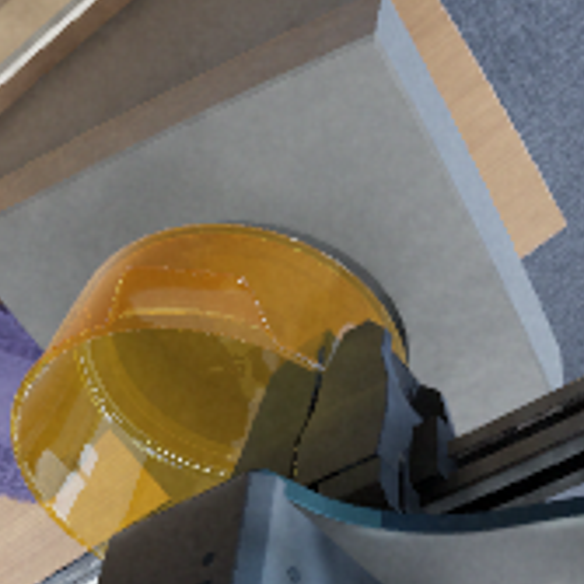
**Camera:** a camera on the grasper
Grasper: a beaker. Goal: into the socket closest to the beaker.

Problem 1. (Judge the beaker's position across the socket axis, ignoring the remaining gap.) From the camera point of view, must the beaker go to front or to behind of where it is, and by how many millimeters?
To behind, 18.4 mm
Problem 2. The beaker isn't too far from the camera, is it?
No, it isn't.
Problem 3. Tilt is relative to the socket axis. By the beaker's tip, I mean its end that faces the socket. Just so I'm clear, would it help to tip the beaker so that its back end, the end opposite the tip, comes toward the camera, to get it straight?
No
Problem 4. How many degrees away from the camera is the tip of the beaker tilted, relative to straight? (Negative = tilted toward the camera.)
2°
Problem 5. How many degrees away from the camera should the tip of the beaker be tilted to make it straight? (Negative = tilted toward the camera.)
-2°
